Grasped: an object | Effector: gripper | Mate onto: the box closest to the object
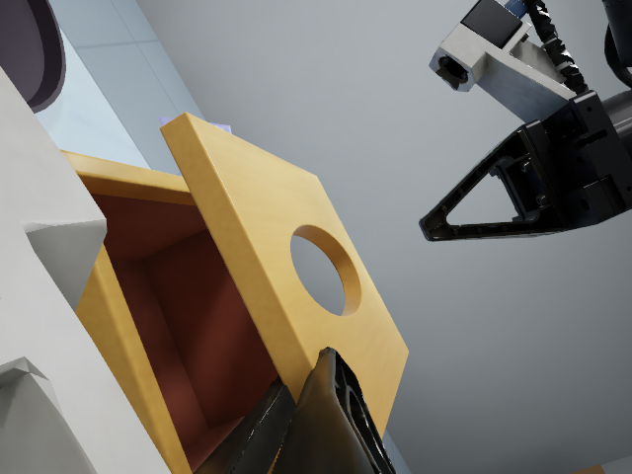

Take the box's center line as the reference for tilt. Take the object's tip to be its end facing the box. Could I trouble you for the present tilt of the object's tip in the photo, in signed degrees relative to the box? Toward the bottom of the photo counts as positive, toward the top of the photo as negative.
+4.1°
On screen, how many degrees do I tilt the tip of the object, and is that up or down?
4.1°, up
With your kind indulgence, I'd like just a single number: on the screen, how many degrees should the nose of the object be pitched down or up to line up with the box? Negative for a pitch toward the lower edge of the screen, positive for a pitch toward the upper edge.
+4.1°
